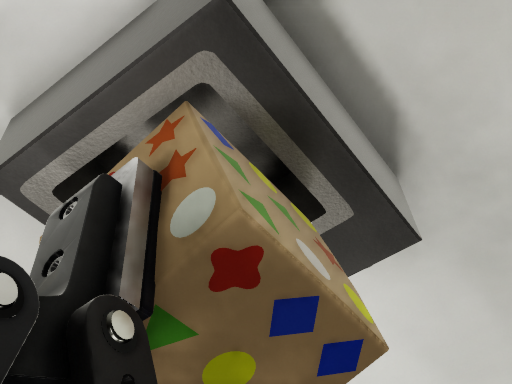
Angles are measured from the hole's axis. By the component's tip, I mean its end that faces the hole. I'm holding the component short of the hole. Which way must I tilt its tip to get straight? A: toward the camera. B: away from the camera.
A
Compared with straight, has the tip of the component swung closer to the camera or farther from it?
farther
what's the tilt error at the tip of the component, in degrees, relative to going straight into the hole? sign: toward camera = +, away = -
-12°
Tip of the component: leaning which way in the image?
Left
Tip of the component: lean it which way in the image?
Right
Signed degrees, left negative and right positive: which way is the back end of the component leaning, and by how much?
+11°
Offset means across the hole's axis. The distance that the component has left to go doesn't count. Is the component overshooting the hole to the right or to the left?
left
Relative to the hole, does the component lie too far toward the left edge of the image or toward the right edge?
It lies too far toward the left edge.
